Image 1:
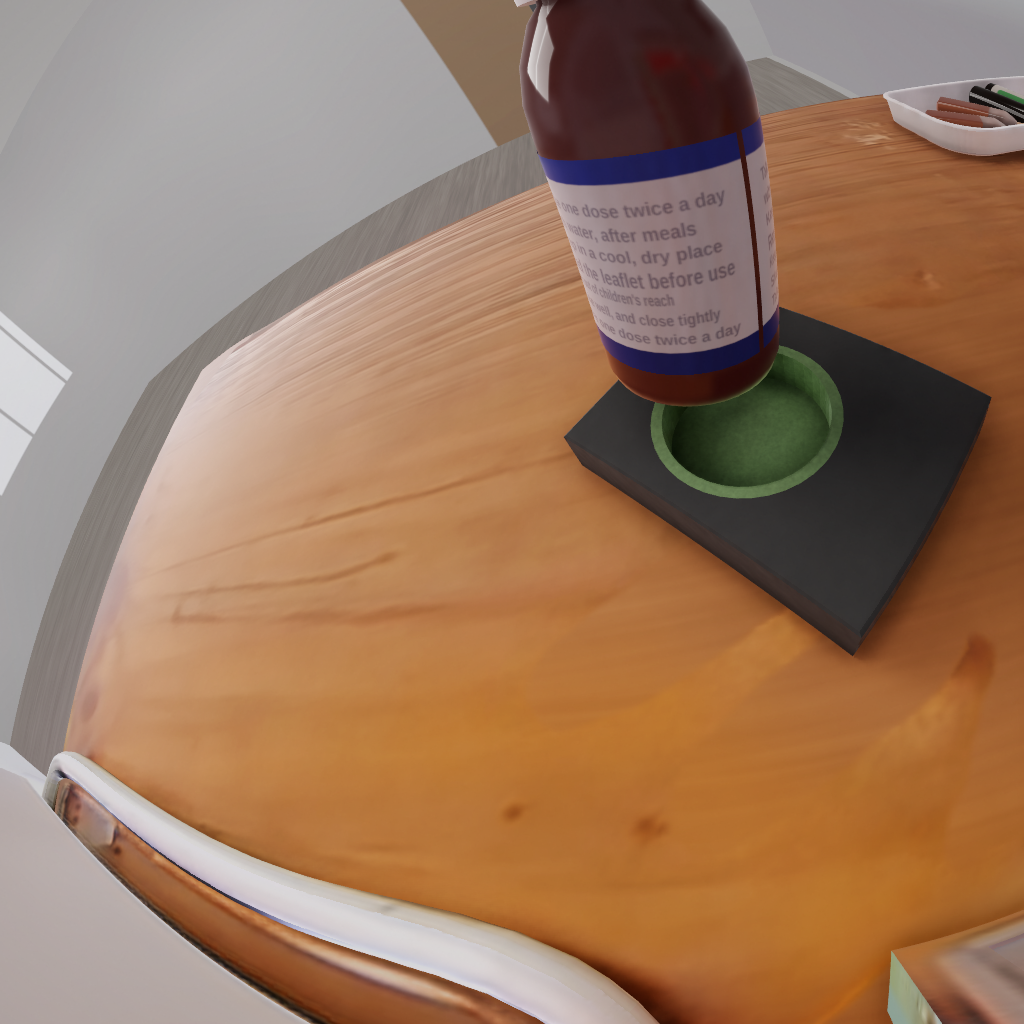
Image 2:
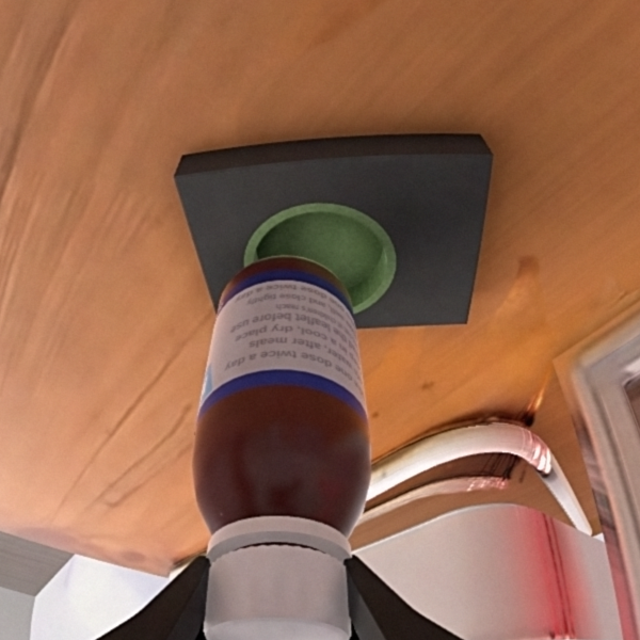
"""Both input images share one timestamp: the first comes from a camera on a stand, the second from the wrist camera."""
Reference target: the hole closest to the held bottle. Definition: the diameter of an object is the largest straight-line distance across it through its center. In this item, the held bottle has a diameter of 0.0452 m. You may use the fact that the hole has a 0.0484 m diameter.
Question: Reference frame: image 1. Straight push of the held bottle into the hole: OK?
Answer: Not yet. Tilt the held bottle's back end 6.9 degrees to the left and 4.5 degrees nearer to the camera, pivoting on its leading end. Shift the held bottle 9.7 mm to the right and 7.5 mm nearer to the camera. Then push it straight in.
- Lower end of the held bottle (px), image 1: x=693, y=353
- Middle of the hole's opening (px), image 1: x=745, y=411
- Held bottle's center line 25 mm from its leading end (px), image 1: x=680, y=270
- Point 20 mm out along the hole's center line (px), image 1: x=734, y=360
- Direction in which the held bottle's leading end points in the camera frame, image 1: [0.34, 0.57, 0.74]
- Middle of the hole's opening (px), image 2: x=320, y=267
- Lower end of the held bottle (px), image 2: x=285, y=307
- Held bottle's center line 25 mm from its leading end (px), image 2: x=284, y=355
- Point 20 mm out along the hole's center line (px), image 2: x=321, y=304
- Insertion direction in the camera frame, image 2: [0.02, -0.82, 0.58]
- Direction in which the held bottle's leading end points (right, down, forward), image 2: [0.01, -0.72, 0.69]
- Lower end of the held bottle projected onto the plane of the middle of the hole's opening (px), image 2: x=287, y=273
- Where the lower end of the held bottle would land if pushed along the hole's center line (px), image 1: x=707, y=399
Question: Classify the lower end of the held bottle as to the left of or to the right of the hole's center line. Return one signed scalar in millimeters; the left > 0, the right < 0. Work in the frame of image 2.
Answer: 11.9
